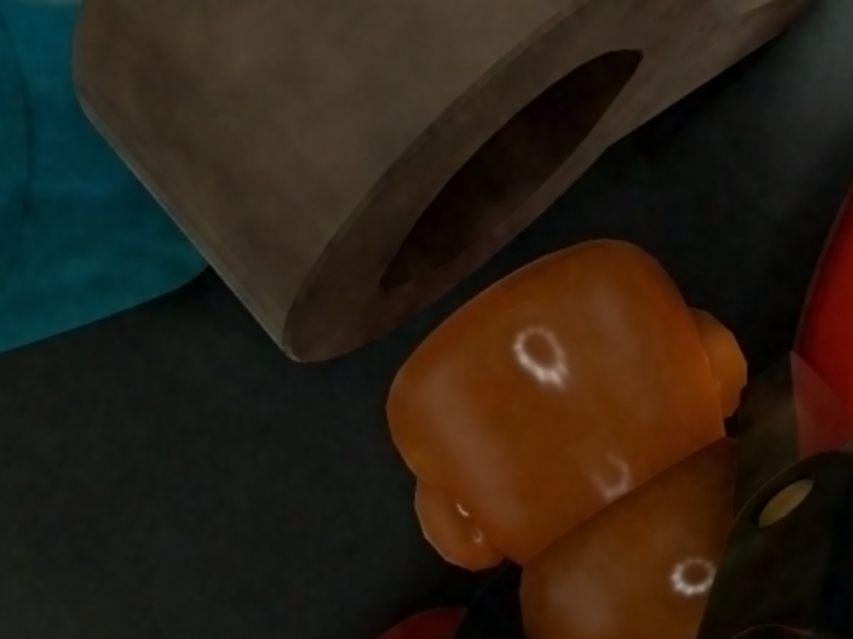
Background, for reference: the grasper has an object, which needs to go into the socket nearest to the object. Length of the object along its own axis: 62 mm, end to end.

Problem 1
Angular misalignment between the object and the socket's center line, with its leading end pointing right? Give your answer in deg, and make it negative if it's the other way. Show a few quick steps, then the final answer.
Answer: Leading end at (495, 314)
30 mm back along its center line: (648, 541)
If it were straight, that would be at (679, 516)
The difference has a component of 37.8 px left
At about 9.28 px/mm, that's 37.8 / 9.28 = 4.1 mm
Its rear end leans asin(4.1 / 30) = 8° that way, so its leading end points right
Final answer: 8
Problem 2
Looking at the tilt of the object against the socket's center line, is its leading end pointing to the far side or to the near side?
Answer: Far side
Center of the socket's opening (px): (511, 172)
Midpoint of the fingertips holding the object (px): (689, 540)
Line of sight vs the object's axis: 74 deg
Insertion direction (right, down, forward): [-0.65, -0.72, 0.24]
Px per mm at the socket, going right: 8.5
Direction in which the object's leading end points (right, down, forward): [-0.51, -0.78, 0.36]
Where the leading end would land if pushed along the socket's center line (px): (432, 244)
